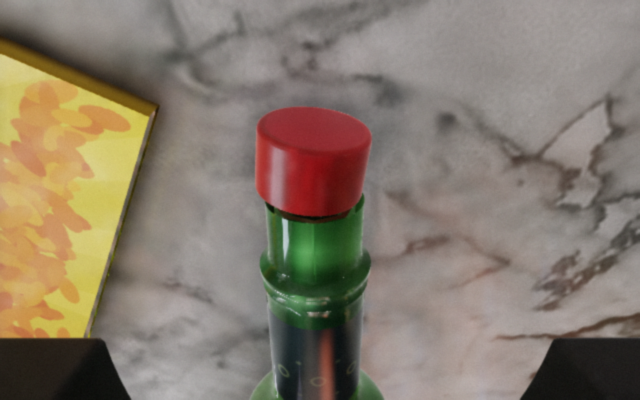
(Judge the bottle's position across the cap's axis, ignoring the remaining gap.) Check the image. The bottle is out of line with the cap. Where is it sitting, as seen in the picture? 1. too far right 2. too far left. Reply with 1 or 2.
1
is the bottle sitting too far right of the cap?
yes
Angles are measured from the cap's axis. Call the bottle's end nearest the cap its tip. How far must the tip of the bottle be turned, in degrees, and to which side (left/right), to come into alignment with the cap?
6 degrees, right
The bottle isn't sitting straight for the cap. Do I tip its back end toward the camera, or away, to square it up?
Away
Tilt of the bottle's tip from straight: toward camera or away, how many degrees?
Away, 4°
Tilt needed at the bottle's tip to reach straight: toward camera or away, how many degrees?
Toward, 4°
